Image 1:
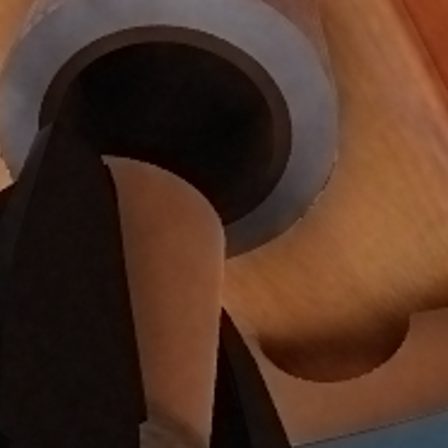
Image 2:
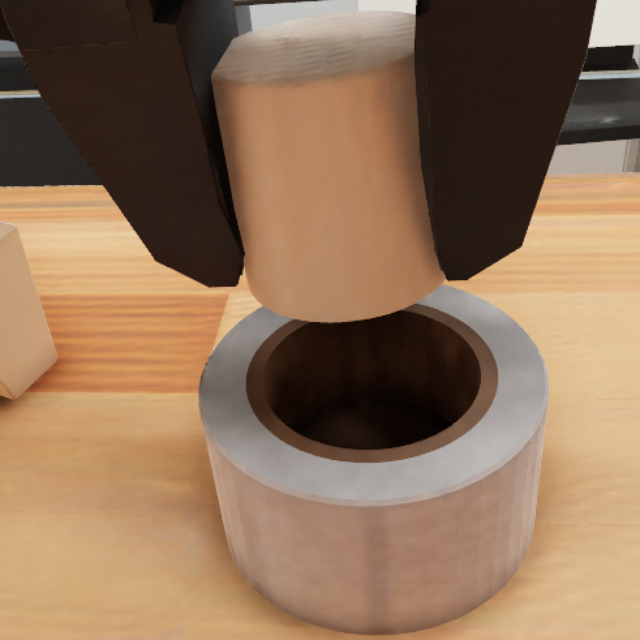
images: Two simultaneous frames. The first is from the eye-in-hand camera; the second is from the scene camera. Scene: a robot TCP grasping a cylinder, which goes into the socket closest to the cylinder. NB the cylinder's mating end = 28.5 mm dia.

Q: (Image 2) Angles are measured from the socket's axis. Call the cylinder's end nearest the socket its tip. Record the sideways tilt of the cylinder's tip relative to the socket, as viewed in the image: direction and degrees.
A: Right, 4°
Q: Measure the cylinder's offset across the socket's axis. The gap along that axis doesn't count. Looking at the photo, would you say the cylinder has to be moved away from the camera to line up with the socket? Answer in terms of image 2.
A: No
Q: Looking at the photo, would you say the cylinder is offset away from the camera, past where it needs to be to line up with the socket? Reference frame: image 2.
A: Yes
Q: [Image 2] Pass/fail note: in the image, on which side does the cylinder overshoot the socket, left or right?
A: Left
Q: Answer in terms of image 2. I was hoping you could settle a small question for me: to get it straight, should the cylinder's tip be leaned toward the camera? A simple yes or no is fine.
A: No
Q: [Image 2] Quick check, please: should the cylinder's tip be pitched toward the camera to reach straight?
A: No
